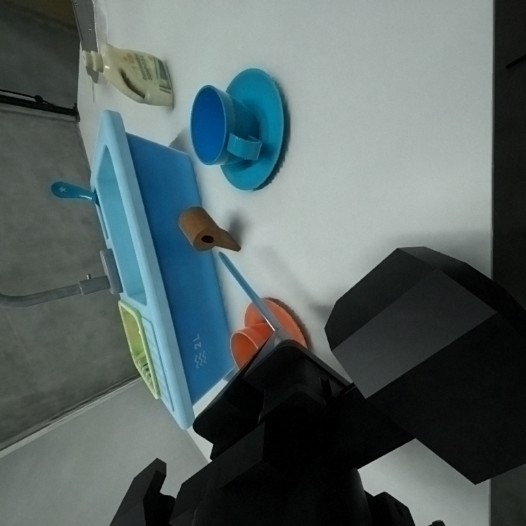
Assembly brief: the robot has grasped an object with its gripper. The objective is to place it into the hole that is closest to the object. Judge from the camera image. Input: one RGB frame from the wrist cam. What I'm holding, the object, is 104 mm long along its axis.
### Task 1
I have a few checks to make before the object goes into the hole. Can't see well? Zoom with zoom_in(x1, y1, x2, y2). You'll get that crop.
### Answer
zoom_in(160, 220, 260, 320)
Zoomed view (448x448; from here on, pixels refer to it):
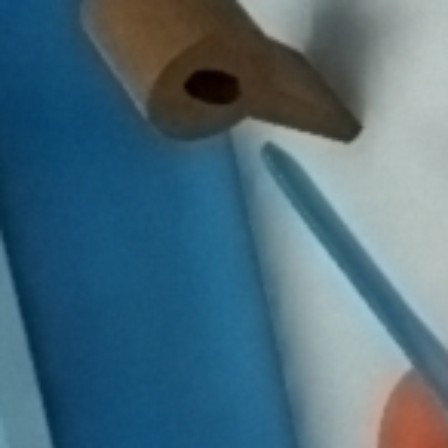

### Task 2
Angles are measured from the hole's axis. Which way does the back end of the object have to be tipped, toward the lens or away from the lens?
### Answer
Toward the lens

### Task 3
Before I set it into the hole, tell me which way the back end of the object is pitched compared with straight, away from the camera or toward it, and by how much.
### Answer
Away from the camera by 4.7°
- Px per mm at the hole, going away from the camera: 2.9
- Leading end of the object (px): [268, 144]
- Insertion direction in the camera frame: [-0.59, -0.69, 0.42]
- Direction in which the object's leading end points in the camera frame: [-0.60, -0.72, 0.35]
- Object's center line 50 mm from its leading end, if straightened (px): [406, 327]

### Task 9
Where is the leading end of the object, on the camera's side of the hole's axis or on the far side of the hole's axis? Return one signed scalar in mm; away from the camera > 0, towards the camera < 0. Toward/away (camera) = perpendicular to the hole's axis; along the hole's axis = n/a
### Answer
-8.2

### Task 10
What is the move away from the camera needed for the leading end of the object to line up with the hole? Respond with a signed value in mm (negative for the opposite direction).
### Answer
8.2
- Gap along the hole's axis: 26.4 mm
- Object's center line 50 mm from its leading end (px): [410, 333]
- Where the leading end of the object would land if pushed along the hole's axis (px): [206, 63]
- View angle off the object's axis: 60.3°
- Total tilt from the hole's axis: 4.7°
